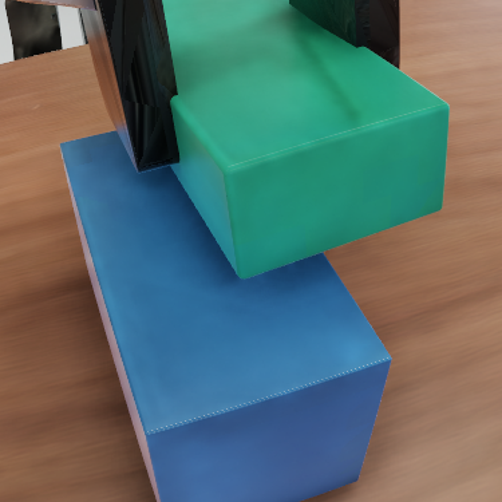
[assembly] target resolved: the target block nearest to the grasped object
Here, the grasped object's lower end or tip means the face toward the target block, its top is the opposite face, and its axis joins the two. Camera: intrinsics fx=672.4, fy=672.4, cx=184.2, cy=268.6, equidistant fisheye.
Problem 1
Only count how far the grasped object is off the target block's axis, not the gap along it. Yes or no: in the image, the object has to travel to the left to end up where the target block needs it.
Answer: Yes
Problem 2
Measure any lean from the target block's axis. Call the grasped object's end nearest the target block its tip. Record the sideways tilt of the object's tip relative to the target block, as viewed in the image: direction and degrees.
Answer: Right, 5°
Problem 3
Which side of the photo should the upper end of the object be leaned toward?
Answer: The right.
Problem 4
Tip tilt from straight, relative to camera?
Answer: 3° toward the camera.
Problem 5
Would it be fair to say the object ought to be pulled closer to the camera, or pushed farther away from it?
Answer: pulled
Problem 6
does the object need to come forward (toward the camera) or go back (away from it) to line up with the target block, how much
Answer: forward, 16.5 mm
